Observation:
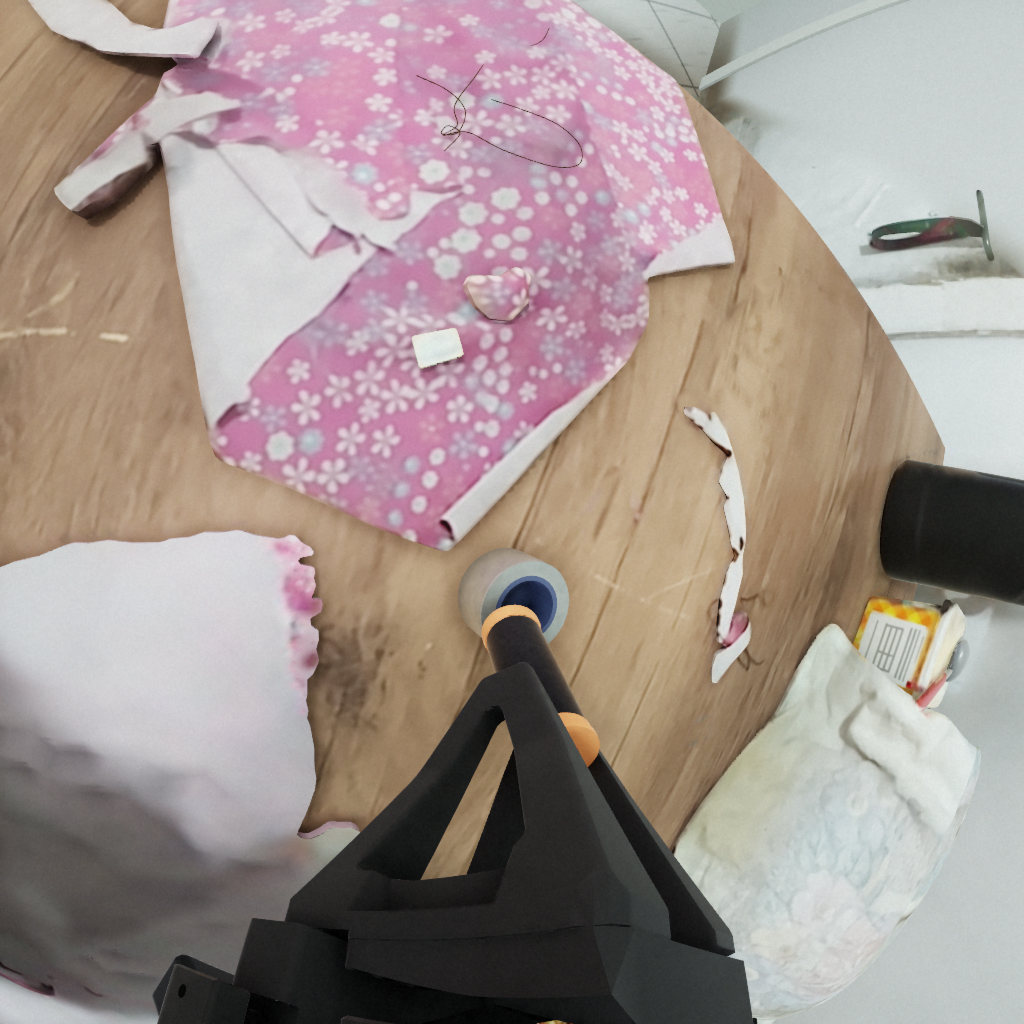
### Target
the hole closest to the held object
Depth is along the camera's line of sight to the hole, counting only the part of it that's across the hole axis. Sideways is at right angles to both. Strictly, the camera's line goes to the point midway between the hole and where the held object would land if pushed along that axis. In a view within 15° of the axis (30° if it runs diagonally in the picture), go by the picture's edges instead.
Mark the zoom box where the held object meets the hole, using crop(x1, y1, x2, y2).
crop(420, 550, 620, 750)
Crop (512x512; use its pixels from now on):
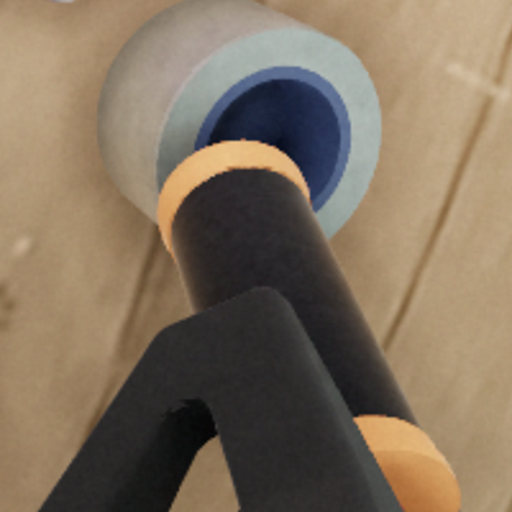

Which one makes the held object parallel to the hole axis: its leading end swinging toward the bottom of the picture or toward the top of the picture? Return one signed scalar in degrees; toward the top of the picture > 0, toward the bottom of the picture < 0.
-17

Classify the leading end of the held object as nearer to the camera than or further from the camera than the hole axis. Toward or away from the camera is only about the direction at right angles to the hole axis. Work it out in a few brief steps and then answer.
Leading end at (231, 204), hole at (274, 153)
Gap along the axis ≈ 6.8 mm
Pushed straight in, it lands at (207, 186)
Its miss has a component of 35.7 px nearer to the camera
Scale that way ≈ 6.29 px/mm
Offset = 35.7 / 6.29 = 5.7 mm
=> nearer

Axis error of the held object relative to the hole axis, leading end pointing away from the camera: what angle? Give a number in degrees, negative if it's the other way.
5

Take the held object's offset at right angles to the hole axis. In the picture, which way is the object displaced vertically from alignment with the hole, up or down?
Down

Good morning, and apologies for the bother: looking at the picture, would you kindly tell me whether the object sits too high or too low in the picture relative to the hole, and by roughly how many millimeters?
Too low, by 8.5 mm
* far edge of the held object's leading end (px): (283, 240)
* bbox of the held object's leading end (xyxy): [156, 138, 304, 265]
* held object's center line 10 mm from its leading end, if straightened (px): (269, 232)
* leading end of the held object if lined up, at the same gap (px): (299, 169)
